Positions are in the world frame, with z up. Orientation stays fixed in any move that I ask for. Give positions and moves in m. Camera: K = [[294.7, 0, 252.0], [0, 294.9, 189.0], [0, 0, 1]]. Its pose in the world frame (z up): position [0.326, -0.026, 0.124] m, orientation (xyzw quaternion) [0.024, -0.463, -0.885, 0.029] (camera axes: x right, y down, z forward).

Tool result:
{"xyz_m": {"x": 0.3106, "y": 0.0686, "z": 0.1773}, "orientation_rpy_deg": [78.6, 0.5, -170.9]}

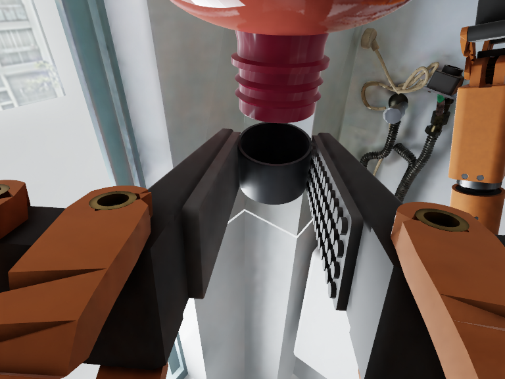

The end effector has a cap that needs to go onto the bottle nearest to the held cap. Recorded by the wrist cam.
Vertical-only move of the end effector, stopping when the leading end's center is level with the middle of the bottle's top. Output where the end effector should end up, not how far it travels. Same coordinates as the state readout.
{"x": 0.3106, "y": 0.0686, "z": 0.1636}

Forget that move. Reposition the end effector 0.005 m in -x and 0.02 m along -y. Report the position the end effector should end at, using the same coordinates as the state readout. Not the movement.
{"x": 0.3056, "y": 0.0486, "z": 0.1773}
